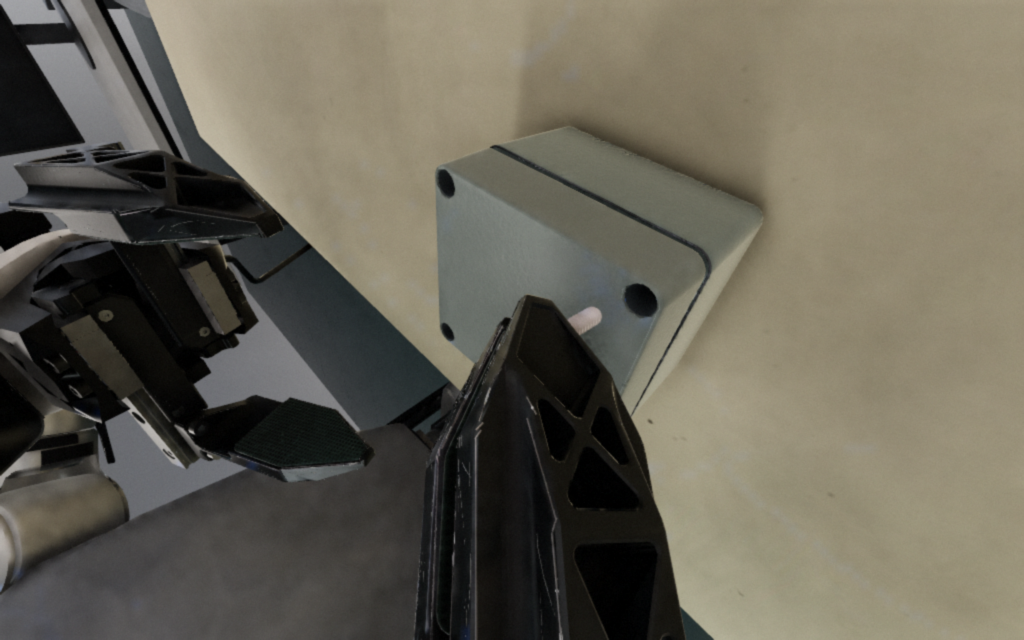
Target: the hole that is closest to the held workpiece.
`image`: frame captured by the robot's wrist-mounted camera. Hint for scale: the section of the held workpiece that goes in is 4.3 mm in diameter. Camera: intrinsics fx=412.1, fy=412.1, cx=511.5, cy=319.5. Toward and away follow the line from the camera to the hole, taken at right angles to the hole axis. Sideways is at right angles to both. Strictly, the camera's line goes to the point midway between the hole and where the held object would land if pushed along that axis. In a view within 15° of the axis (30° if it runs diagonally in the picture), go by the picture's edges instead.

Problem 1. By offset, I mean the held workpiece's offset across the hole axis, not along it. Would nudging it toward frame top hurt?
Yes

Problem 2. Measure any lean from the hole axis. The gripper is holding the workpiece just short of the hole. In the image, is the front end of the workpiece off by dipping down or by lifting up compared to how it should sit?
down

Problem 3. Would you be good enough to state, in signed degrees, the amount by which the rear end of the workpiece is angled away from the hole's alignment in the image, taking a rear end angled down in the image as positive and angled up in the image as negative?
-4.7°

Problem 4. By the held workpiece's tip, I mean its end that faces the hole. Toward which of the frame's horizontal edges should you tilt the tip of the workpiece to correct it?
Toward the top edge

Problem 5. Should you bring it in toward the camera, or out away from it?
In toward the camera
